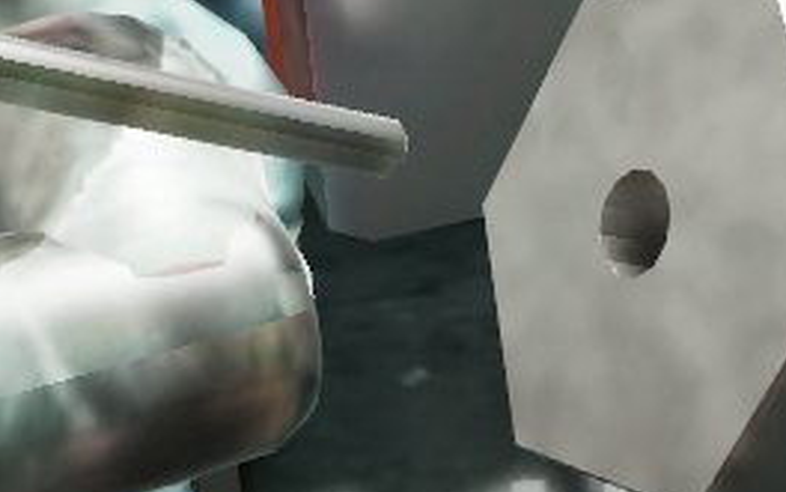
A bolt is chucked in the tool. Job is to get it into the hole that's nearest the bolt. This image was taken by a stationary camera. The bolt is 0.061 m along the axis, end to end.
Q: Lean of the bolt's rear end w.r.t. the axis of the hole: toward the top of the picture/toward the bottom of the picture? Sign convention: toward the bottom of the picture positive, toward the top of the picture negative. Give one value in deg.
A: 0

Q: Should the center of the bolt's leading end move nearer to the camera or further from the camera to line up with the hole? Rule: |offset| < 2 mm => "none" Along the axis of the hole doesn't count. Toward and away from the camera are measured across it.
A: none

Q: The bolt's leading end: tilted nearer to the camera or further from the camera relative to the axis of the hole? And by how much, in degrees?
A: 0°
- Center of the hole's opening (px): (633, 223)
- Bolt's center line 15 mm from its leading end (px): (204, 111)
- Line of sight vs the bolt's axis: 62°
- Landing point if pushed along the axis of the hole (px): (635, 201)
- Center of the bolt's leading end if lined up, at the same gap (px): (392, 173)
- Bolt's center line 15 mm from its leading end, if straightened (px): (205, 109)
